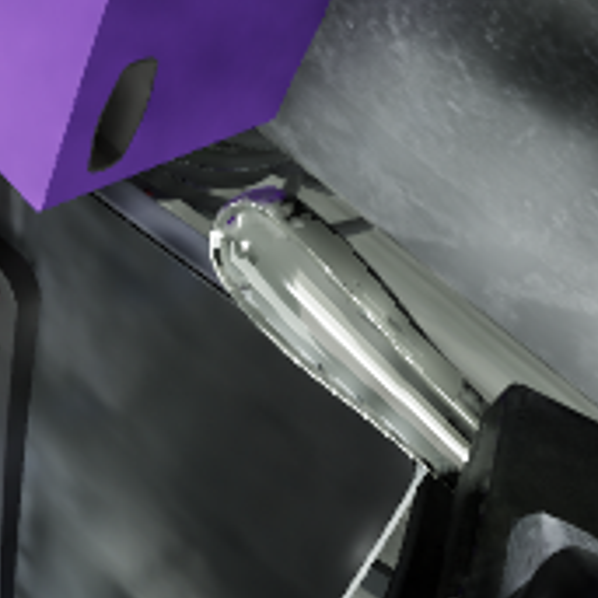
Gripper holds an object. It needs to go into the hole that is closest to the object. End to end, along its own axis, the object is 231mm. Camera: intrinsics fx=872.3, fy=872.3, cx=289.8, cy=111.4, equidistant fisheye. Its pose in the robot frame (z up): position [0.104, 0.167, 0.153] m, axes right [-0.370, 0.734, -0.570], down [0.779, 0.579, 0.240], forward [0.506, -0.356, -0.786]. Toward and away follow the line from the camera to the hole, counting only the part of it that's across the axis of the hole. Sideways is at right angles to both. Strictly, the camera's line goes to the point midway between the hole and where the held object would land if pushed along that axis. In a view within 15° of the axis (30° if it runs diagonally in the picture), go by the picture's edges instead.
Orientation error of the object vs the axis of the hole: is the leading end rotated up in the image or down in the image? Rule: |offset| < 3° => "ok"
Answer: Up
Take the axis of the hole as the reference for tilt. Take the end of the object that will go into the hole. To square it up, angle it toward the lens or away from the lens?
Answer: Toward the lens
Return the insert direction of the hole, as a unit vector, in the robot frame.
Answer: [0.00, -1.00, 0.00]
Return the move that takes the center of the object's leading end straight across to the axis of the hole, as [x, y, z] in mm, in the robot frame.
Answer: [0.2, 0.0, -0.3]
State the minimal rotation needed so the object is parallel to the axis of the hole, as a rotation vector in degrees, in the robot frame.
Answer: [-6, 0, 0]
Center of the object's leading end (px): (227,210)
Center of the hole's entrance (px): (122,117)
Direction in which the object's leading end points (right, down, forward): [-0.67, -0.61, 0.43]
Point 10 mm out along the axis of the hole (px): (162,152)
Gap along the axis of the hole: 25.3 mm
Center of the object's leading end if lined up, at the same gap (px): (228,211)
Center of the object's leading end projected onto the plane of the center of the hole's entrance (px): (121,116)
